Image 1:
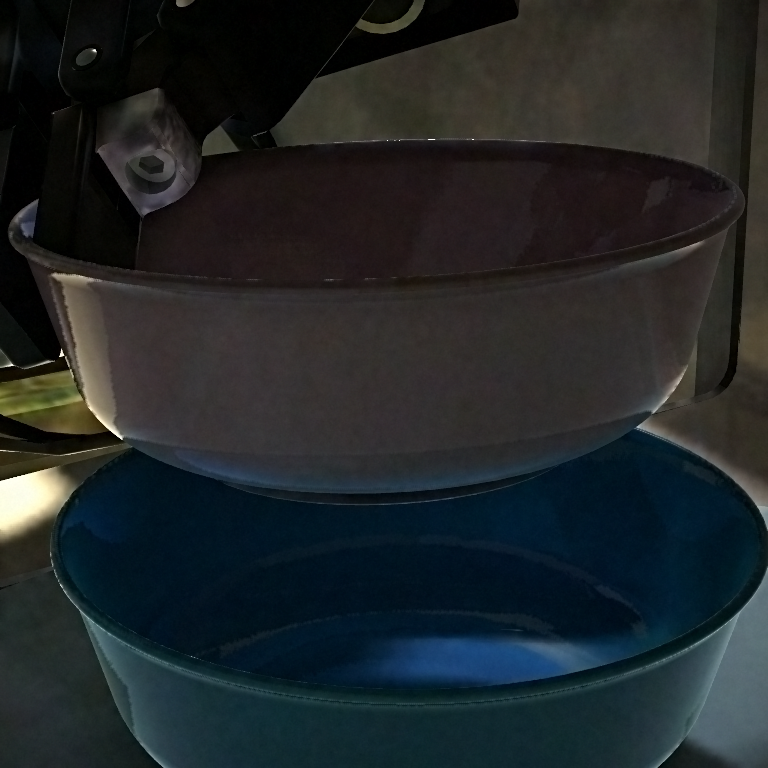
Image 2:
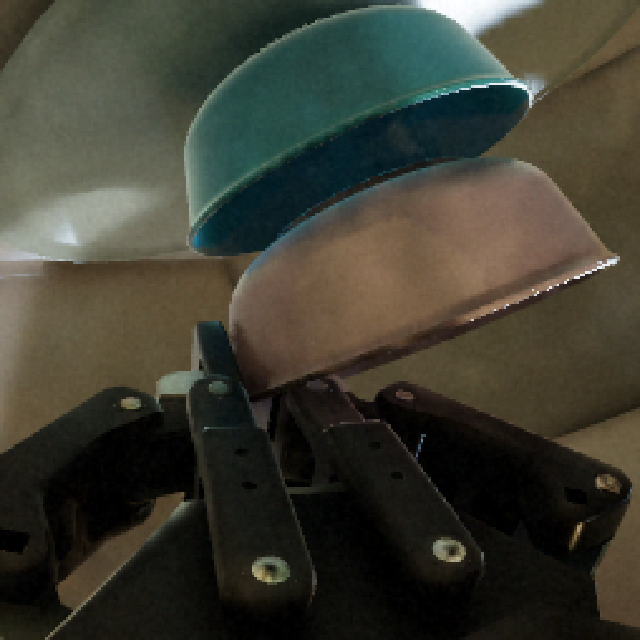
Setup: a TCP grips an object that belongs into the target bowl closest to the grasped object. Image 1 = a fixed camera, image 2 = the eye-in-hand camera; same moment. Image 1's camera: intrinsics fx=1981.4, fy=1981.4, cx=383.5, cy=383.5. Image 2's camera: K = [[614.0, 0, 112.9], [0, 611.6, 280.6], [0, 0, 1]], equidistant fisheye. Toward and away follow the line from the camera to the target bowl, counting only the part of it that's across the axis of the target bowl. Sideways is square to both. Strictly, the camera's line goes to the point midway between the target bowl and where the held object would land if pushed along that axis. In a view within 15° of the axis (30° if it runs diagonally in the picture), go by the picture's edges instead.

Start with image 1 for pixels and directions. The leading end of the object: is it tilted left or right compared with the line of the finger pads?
left
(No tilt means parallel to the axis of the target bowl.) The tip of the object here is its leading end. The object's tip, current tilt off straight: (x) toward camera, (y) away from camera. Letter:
x
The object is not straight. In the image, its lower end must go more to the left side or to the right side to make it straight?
left
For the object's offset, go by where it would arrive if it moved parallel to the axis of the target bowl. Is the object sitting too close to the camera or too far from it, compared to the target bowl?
Too far
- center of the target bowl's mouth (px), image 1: (408, 519)
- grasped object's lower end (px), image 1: (385, 439)
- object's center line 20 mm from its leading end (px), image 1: (380, 322)
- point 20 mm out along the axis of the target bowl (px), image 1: (408, 405)
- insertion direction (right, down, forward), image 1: [0.00, 0.94, 0.35]
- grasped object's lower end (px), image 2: (376, 211)
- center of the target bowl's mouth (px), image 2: (365, 182)
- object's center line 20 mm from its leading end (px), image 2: (401, 275)
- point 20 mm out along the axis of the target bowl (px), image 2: (392, 242)
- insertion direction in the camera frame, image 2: [-0.32, -0.92, 0.22]
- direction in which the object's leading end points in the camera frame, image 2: [-0.27, -0.92, 0.28]
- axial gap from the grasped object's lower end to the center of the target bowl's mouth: 10.9 mm
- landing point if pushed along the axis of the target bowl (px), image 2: (360, 177)
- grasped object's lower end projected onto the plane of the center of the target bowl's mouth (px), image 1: (385, 500)
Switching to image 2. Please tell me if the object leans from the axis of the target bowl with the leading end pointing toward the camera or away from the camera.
away
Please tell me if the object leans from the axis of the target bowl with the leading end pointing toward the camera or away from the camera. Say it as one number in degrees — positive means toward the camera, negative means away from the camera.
-5
